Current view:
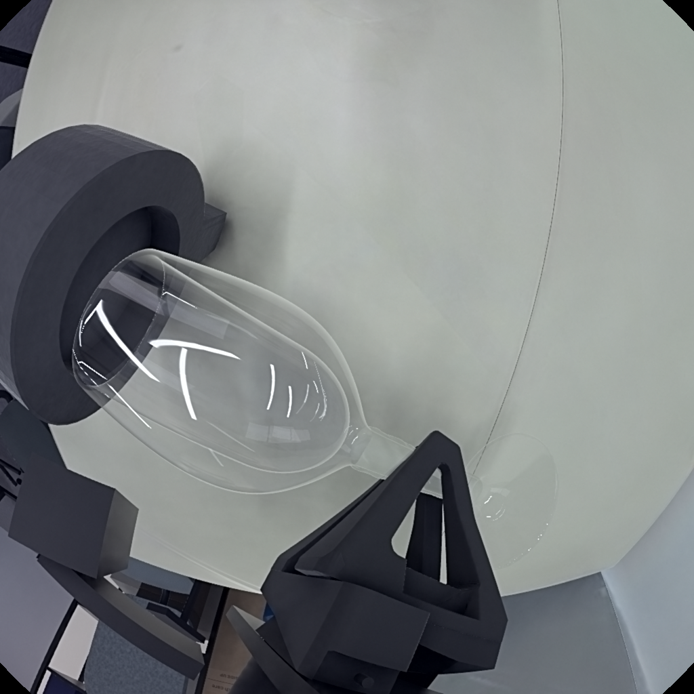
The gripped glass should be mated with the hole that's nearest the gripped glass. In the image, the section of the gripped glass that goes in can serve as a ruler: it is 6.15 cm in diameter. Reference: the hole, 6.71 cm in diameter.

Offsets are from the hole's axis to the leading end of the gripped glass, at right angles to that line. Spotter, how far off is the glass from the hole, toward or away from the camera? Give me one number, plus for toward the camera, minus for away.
-5 mm

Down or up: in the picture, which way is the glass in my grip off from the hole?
down

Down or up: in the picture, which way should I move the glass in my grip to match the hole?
up

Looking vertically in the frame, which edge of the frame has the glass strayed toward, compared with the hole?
The bottom edge
